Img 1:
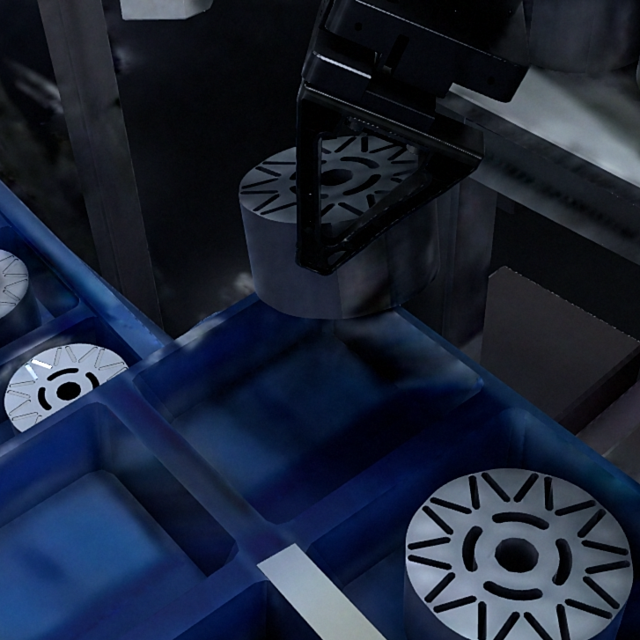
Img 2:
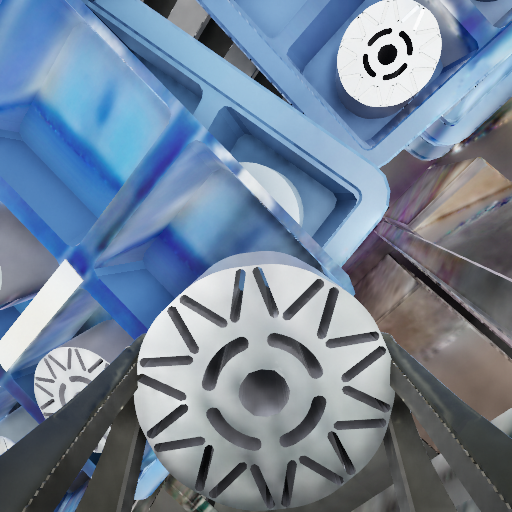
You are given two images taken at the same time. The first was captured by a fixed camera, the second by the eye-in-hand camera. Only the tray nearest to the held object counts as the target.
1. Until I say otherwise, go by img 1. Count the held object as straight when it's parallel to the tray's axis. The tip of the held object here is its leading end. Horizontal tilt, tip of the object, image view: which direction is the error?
Right

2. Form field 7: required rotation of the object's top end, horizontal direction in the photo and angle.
Right, 4°

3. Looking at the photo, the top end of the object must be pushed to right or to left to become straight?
right

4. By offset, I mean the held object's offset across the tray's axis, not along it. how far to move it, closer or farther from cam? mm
closer, 33.5 mm

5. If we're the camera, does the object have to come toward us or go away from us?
toward us

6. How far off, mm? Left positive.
-18.9 mm

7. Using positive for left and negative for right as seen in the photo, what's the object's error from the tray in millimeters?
-18.9 mm

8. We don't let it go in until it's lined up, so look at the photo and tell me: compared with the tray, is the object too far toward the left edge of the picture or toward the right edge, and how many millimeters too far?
Toward the right edge, 18.9 mm

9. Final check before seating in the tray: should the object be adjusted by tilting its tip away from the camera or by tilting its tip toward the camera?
It should be adjusted by tilting its tip 13° away from the camera.

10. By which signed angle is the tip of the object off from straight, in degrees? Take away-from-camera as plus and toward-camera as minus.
-13°

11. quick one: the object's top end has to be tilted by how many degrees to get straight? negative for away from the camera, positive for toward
+13°
